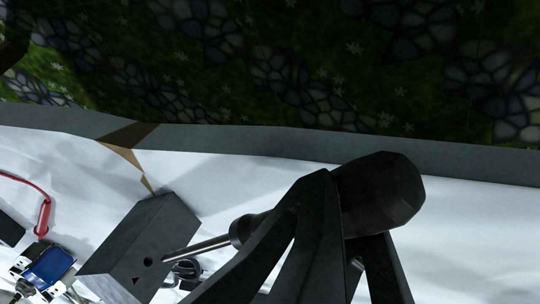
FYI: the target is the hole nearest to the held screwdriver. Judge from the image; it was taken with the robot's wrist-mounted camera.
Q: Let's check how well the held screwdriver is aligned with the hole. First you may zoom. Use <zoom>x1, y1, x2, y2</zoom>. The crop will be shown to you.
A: <zoom>120, 200, 220, 300</zoom>
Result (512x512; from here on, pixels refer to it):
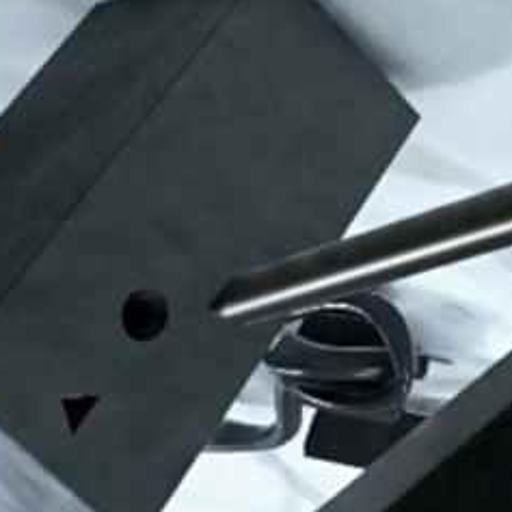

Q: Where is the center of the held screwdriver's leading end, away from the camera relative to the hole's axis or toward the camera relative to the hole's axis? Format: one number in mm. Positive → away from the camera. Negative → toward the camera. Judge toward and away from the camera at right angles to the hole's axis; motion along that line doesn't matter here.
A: -2.3

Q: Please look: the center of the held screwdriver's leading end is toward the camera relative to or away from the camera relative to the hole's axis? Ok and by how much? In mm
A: toward, 2.3 mm
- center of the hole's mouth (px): [145, 314]

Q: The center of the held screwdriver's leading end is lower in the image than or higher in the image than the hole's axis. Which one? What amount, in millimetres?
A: lower, 0.1 mm
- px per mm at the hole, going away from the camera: 7.3
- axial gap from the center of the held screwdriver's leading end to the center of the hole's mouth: 18.4 mm
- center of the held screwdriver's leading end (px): [216, 308]

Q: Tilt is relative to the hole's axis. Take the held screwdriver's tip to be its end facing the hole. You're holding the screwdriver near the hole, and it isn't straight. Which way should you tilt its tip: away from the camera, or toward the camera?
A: toward

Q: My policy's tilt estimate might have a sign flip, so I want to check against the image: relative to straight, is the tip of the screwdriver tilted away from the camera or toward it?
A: The tip is tilted away from the camera.
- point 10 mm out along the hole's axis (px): [192, 309]
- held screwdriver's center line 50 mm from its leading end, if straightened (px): [507, 278]
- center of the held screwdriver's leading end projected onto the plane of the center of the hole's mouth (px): [128, 317]
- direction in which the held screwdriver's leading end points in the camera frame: [-0.64, 0.34, 0.69]
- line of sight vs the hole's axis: 32°

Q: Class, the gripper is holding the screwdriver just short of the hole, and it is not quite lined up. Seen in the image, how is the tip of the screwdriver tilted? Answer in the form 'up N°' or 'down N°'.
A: down 5°

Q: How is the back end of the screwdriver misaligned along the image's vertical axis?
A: Tilted up
